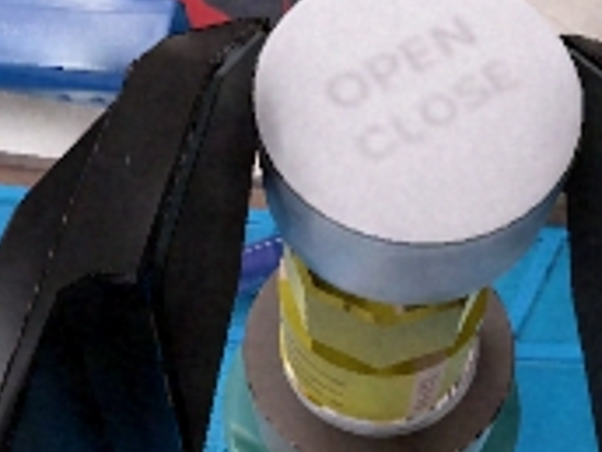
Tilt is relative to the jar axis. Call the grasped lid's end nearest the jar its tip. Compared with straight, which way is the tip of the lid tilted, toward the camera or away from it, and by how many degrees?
Away from the camera, 9°
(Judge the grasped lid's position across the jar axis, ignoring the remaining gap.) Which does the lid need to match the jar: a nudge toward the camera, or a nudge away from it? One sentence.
It needs a nudge away from the camera.
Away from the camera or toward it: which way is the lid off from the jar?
toward
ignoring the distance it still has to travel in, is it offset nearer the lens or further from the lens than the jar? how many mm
nearer the lens, 4.2 mm
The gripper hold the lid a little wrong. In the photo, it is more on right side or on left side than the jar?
Right side
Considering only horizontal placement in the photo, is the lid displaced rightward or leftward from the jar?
It's displaced rightward.
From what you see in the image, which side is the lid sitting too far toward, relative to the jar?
The right
